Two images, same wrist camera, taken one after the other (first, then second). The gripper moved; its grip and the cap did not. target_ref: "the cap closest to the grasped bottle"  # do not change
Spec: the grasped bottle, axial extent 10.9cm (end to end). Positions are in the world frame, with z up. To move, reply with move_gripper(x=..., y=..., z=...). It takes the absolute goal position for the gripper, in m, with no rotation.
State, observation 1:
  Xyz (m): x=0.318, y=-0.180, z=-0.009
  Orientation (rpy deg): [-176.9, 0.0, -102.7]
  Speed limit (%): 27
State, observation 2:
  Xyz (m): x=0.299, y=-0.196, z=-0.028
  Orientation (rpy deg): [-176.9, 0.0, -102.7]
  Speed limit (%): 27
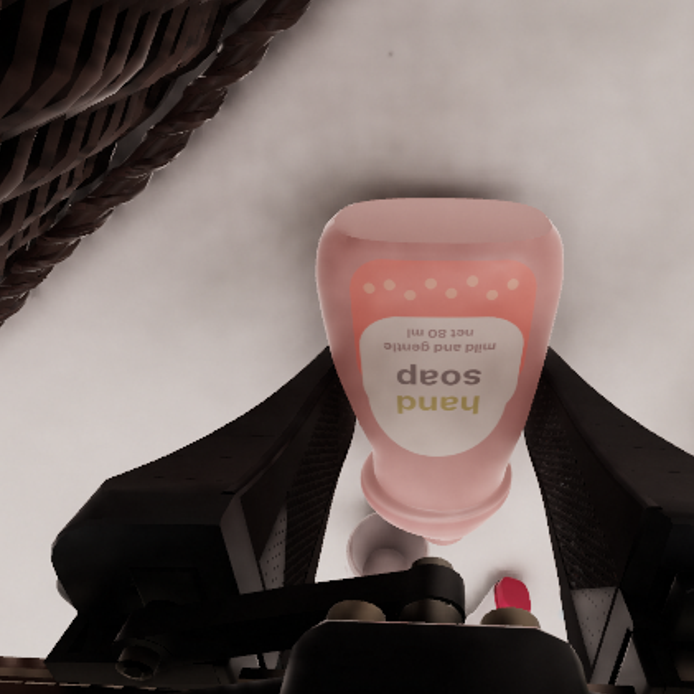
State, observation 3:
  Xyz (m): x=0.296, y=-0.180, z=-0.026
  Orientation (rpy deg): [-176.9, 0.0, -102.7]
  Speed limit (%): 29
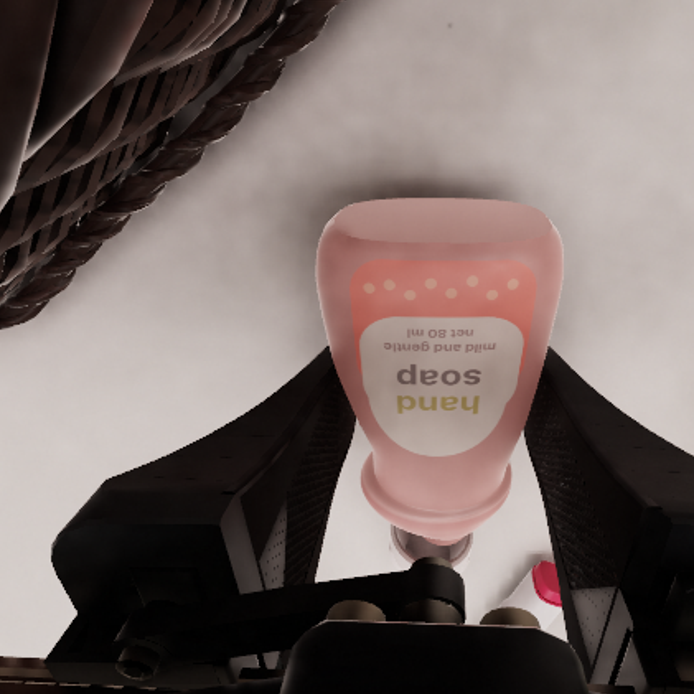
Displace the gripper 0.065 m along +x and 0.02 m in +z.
move_gripper(x=0.361, y=-0.180, z=-0.006)

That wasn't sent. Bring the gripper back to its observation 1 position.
move_gripper(x=0.318, y=-0.180, z=-0.009)
